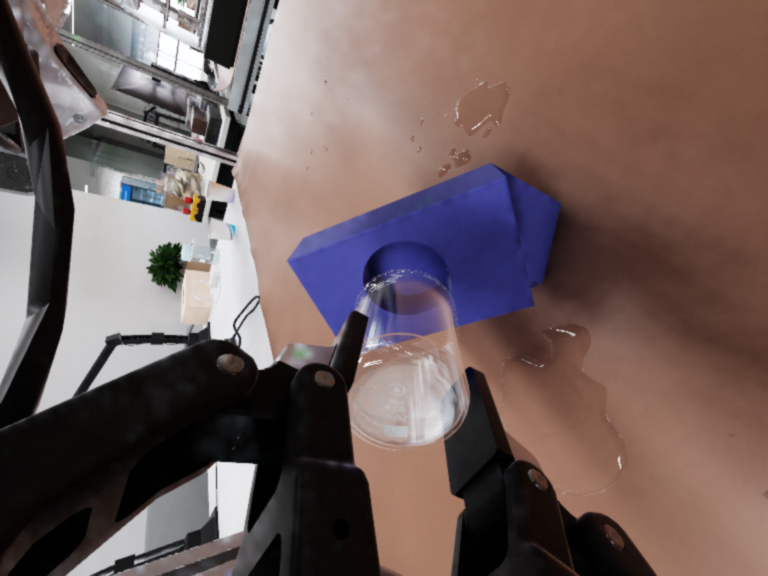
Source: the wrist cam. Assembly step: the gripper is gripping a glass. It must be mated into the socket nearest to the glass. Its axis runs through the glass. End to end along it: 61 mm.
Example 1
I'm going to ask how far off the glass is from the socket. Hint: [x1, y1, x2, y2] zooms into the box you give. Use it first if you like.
[280, 200, 580, 500]
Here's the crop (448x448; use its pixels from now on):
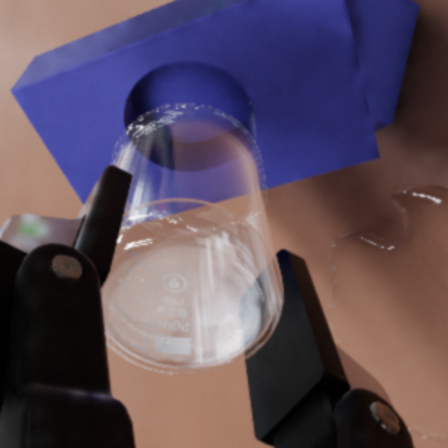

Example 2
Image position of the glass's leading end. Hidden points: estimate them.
[190, 175]

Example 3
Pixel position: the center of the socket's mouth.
[192, 123]

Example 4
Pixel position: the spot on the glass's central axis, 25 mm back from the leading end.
[190, 219]

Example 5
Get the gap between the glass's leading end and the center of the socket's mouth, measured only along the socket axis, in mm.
33.5

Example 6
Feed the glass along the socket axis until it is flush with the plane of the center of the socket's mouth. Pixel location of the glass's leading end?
[191, 122]

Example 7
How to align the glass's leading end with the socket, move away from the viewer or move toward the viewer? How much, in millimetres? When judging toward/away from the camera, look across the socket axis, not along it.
0.2 mm away

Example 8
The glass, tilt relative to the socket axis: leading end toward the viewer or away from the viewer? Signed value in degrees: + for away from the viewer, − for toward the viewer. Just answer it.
+8.7

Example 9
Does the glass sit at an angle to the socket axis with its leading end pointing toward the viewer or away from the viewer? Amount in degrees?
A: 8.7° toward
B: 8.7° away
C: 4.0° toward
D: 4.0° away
B
